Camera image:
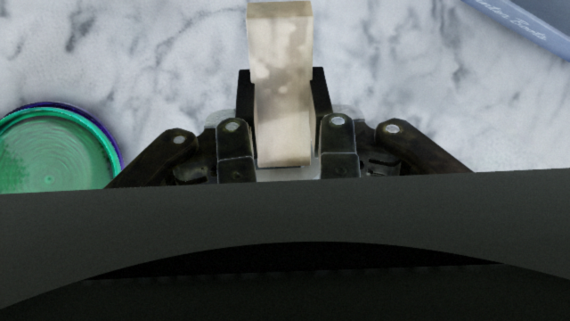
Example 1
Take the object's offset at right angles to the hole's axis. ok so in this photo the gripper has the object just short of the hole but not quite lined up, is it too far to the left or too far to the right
too far to the right
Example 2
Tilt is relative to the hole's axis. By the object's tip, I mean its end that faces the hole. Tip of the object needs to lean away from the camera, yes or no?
No
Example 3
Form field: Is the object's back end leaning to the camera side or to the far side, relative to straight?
The back end leans 5.1° to the camera side.
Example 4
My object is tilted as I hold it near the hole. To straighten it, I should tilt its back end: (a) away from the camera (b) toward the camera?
a
